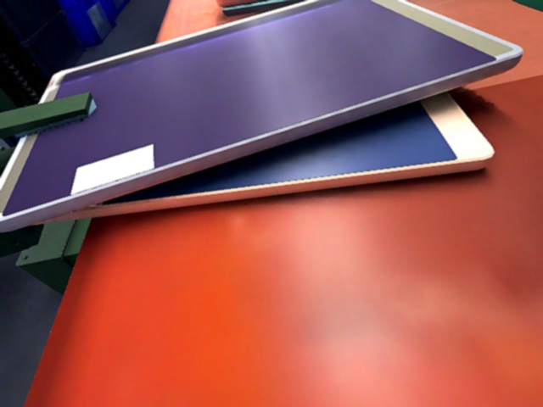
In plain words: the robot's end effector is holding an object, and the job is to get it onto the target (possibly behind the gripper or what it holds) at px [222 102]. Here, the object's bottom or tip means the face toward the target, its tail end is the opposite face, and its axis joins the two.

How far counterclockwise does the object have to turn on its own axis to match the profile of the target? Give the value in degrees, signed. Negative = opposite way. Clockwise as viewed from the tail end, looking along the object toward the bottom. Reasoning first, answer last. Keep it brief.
Across its bottom, its midline runs from x=41, y=139 to x=419, y=25
Matched to the target, that would run from x=59, y=111 to x=446, y=43
So it's rolled about 15° counterclockwise
Answer: -15
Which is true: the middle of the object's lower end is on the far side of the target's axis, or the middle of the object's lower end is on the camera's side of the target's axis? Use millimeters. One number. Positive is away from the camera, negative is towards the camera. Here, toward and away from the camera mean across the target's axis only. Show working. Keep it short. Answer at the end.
Bottom at x=239, y=79, target at x=222, y=102
Gap along the axis ≈ 9.5 mm
Pushed straight on, it lands at x=242, y=91
Its miss has a component of 5.6 px away from the camera
Scale that way ≈ 0.65 px/mm
Offset = 5.6 / 0.65 = 8.6 mm
Answer: +8.6
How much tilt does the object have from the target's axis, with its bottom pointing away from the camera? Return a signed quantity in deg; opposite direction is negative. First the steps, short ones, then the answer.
If it were straight, the object would be seen about 65° from end-on
It's seen about 66° from end-on
Its tail end leans 66 - 65 = 1° away from the camera, so its bottom points towards the camera
Answer: -1
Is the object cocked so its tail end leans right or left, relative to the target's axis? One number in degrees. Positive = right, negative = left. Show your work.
Bottom at x=239, y=79
10 mm back along its center line: x=235, y=66
If it were straight, that would be at x=236, y=66
The difference has a component of 0.1 px left
At about 1.41 px/mm, that's 0.1 / 1.41 = 0.1 mm
Its tail end leans asin(0.1 / 10) = 1° that way, so its bottom points right
Answer: -1
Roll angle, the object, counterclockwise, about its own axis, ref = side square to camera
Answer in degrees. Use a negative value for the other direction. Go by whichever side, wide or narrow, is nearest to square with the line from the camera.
+6
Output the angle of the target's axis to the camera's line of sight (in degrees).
62 deg
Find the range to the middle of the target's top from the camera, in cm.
23.6 cm
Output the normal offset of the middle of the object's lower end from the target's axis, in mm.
18.4 mm
